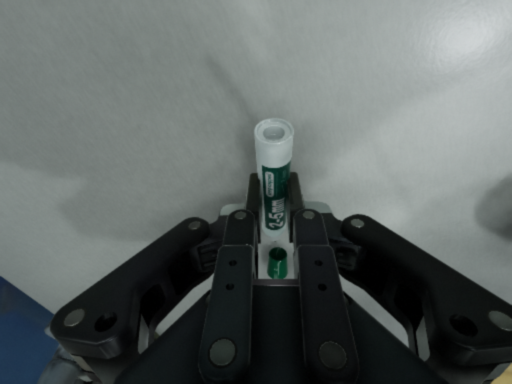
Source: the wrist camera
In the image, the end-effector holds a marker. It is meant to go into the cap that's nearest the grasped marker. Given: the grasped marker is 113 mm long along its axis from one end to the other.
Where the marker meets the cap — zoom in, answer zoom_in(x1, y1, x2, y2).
zoom_in(230, 170, 330, 270)
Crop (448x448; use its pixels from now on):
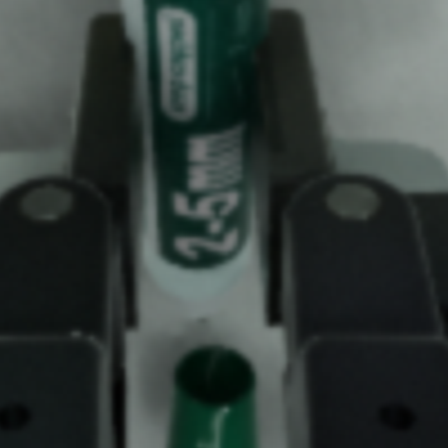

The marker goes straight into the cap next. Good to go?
No. Tilt the marker's tail end 18° away from the camera, pivoting on its leading end. Move the marker 2.7 mm right. Then slide it straight in.

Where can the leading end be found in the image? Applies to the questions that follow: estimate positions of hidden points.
[201, 311]

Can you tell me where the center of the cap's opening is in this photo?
[214, 375]

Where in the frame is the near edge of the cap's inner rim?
[214, 404]

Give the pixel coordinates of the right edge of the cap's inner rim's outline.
[251, 377]

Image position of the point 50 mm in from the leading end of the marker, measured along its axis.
[202, 159]

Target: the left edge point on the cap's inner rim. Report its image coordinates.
[179, 374]

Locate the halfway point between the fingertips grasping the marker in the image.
[197, 81]

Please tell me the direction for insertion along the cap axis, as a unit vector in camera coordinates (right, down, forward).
[0.03, 0.81, 0.58]

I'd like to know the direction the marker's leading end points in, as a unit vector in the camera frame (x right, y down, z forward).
[0.06, 0.59, 0.81]

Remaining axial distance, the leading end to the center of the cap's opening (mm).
17.1 mm

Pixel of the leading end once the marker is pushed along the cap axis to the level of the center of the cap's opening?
[200, 375]

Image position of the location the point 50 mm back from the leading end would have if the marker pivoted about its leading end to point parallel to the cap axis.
[206, 83]

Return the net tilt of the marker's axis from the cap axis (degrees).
18°
